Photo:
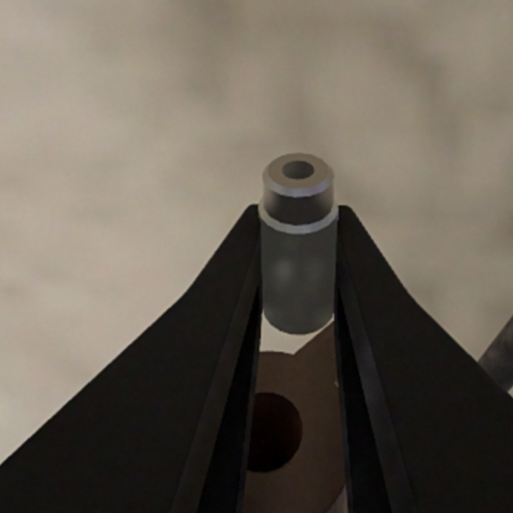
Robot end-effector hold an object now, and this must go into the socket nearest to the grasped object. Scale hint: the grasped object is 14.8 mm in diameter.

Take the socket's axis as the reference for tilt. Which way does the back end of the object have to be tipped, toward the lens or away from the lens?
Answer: Away from the lens
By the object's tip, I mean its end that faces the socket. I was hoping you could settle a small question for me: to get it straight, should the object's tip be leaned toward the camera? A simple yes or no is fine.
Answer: Yes
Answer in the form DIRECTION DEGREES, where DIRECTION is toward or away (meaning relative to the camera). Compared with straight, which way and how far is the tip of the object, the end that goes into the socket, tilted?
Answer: away 2
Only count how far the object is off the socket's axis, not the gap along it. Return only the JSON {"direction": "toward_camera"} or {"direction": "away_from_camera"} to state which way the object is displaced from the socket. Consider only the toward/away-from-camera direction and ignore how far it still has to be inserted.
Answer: {"direction": "away_from_camera"}
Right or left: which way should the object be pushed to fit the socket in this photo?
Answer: It should be pushed to the left.
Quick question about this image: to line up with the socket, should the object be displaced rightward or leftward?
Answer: It should be displaced leftward.
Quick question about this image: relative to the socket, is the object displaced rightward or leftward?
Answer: It's displaced rightward.
